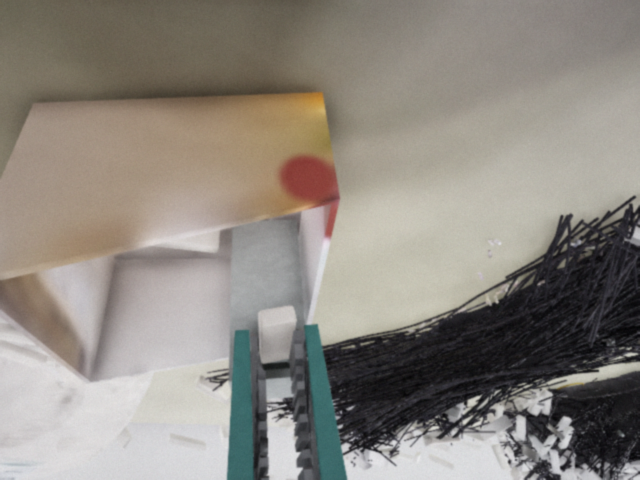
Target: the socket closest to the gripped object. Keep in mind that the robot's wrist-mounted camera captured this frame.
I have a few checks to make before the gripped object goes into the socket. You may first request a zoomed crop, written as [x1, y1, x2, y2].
[230, 290, 330, 390]
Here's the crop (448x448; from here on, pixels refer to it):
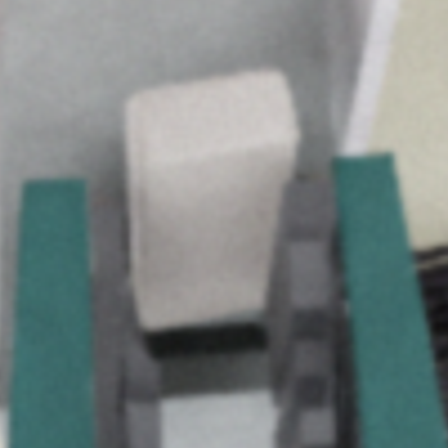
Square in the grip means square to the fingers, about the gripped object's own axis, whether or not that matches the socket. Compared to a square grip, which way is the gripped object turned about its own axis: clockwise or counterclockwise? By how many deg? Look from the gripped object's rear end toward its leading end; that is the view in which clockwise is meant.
Counterclockwise, 7°
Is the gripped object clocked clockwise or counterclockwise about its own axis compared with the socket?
Counterclockwise
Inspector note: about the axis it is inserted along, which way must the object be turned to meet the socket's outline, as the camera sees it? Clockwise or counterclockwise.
clockwise
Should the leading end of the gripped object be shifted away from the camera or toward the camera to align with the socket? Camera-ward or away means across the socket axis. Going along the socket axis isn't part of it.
Toward
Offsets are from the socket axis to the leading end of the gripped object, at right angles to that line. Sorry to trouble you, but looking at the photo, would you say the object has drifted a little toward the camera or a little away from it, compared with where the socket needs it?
away
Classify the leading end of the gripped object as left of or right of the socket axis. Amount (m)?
0.000 m
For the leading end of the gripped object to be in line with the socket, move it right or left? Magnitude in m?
0.000 m
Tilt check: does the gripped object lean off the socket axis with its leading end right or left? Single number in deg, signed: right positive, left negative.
-1
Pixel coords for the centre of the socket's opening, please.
(200, 309)
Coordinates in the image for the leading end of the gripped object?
(202, 287)
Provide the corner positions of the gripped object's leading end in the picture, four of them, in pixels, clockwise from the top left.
(129, 266), (260, 240), (275, 307), (141, 335)
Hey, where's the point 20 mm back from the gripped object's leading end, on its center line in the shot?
(208, 188)
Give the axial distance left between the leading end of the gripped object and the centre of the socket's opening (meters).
0.001 m
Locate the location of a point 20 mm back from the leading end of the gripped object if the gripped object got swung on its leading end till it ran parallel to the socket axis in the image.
(203, 191)
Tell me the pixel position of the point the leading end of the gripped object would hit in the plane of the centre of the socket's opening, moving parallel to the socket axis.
(202, 290)
